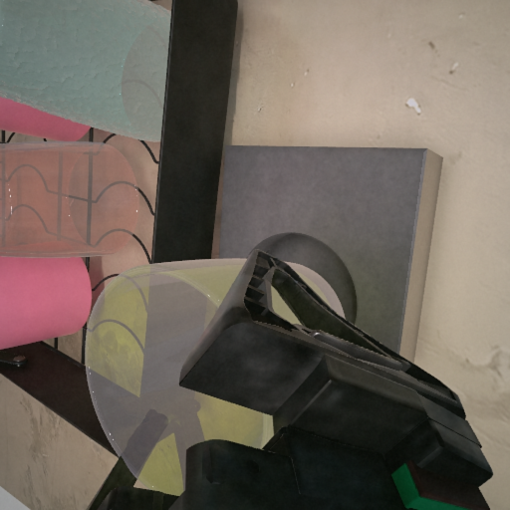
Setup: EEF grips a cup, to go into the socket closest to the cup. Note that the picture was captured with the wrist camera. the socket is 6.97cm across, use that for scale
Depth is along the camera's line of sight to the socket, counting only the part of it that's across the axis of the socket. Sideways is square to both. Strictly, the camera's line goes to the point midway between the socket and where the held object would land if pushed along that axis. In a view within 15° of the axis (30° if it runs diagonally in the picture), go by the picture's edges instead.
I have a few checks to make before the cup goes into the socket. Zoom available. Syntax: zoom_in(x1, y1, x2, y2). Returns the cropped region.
zoom_in(130, 180, 420, 470)
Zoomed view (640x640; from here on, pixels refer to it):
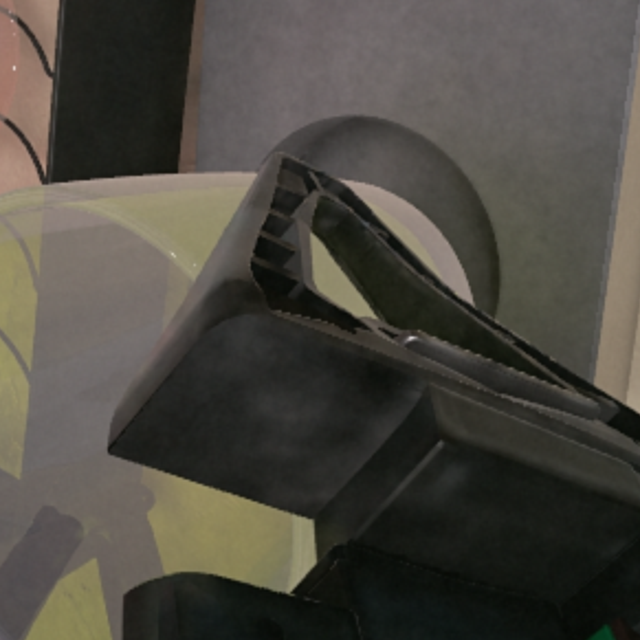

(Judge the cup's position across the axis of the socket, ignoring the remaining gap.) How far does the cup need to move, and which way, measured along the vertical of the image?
9.5 mm toward the top

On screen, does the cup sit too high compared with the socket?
No

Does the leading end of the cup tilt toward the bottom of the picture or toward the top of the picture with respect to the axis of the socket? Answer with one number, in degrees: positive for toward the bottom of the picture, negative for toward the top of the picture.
-1
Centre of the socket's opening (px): [356, 262]
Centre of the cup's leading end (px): [353, 309]
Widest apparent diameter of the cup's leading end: 265 px
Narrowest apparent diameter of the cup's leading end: 221 px
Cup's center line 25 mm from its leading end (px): [297, 339]
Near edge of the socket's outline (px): [483, 204]
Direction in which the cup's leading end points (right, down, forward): [0.54, -0.12, 0.84]
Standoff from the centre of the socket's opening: 3.8 mm
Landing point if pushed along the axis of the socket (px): [360, 305]
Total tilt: 1°
